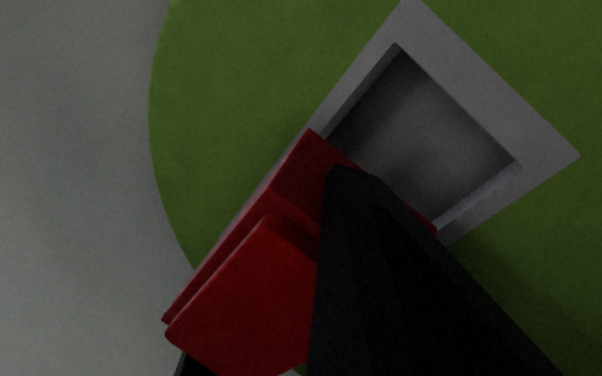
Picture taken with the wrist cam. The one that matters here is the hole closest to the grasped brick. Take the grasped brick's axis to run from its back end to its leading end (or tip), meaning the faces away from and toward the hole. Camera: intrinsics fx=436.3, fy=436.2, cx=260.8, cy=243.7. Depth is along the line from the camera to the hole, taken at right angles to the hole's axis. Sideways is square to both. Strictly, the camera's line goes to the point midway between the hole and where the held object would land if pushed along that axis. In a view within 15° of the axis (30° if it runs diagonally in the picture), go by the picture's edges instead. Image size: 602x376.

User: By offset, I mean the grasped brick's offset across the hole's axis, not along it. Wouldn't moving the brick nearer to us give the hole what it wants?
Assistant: Yes

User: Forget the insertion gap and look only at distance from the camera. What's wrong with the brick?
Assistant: Too far from the camera.

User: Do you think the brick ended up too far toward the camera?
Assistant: No

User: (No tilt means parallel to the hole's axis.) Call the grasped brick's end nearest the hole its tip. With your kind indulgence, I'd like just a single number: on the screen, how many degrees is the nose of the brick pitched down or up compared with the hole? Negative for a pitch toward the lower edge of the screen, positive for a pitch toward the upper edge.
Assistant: +14°

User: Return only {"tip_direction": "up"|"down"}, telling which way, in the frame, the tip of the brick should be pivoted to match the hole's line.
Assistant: {"tip_direction": "down"}

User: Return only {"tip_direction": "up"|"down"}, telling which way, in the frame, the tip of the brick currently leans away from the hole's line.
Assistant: {"tip_direction": "up"}
